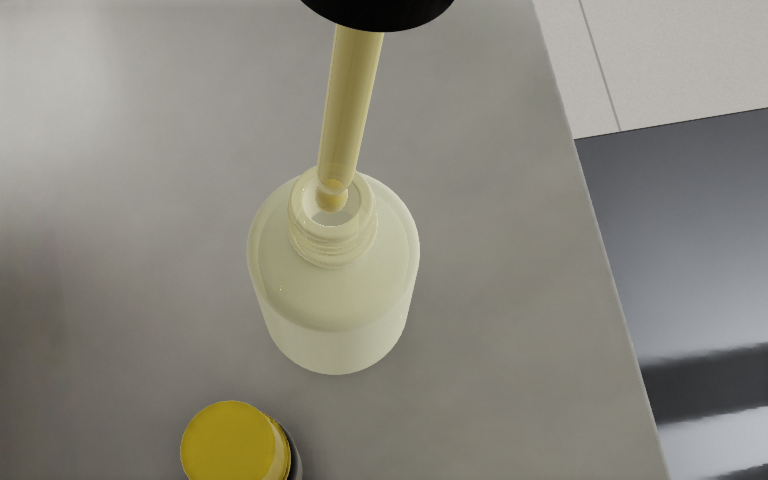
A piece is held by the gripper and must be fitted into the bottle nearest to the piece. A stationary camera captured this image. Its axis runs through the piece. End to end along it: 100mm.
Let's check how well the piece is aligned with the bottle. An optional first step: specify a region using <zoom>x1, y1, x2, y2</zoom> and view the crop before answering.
<zoom>210, 90, 420, 300</zoom>
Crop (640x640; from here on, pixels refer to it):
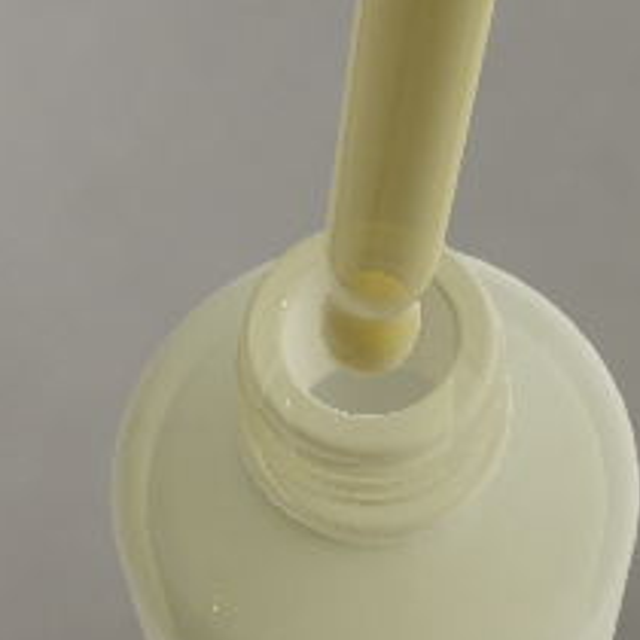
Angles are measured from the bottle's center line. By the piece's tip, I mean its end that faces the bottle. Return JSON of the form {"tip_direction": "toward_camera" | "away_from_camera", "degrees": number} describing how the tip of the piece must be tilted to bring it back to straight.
{"tip_direction": "away_from_camera", "degrees": 6.1}
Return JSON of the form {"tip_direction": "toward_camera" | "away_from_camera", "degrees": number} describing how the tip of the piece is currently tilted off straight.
{"tip_direction": "toward_camera", "degrees": 6.1}
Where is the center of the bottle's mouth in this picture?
(369, 333)
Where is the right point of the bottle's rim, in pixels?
(455, 329)
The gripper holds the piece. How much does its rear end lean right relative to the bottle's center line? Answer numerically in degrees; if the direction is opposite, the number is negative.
+6.2
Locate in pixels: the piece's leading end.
(364, 348)
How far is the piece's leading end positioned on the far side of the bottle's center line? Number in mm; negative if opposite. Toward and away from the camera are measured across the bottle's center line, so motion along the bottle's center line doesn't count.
-4.9
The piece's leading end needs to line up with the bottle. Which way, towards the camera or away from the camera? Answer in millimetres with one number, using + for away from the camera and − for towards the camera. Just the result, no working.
+4.9
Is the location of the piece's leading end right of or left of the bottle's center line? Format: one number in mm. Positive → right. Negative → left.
-0.3
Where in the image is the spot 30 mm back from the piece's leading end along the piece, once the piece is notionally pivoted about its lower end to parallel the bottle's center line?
(353, 114)
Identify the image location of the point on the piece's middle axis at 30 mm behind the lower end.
(414, 61)
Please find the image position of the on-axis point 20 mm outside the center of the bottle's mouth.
(363, 195)
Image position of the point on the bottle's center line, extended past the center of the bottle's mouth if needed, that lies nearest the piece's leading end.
(367, 275)
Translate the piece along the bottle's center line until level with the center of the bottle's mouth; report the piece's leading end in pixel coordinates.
(367, 403)
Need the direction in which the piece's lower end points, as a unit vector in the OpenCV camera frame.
[-0.14, 0.46, 0.88]
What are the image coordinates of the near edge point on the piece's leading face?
(367, 388)
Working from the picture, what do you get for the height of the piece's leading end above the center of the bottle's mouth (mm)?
8.9 mm
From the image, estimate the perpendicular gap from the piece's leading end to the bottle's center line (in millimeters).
4.9 mm
